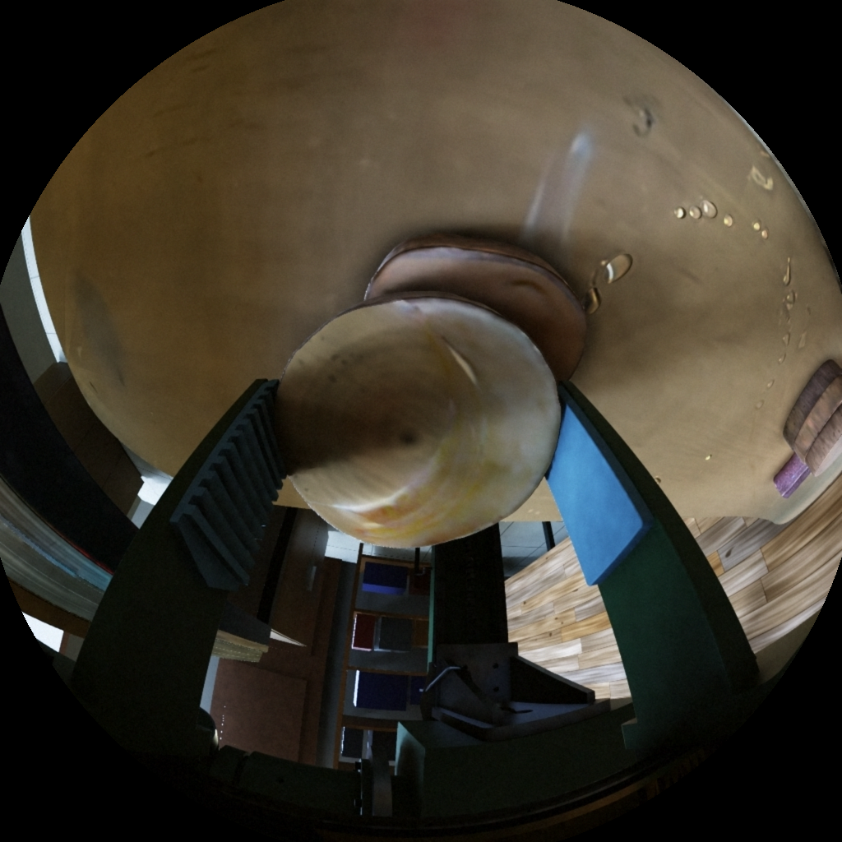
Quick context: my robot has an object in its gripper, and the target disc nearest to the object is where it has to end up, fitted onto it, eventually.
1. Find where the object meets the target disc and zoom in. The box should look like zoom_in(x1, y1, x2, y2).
zoom_in(240, 110, 720, 590)
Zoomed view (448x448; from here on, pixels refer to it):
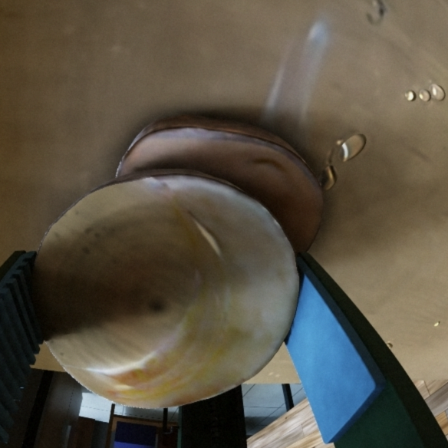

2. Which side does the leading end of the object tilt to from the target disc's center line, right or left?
left

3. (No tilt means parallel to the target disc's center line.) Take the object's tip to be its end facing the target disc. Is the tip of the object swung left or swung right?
It's swung left.

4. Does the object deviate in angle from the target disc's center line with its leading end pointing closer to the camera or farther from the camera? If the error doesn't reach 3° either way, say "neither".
farther

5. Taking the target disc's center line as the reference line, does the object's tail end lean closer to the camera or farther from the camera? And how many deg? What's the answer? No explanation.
18° closer

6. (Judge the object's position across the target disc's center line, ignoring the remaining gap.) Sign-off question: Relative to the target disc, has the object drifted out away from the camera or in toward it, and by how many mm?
Out away from the camera, 15.5 mm

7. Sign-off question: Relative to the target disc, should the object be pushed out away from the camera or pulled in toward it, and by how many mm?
In toward the camera, 15.5 mm
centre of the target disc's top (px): [223, 215]
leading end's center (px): [165, 285]
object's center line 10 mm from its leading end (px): [164, 299]
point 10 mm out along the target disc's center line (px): [227, 231]
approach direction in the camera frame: [0.04, -0.68, 0.73]
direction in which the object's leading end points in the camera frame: [0.03, -0.42, 0.91]
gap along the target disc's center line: 14.7 mm
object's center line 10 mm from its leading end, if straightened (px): [163, 308]
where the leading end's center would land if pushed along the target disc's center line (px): [167, 257]
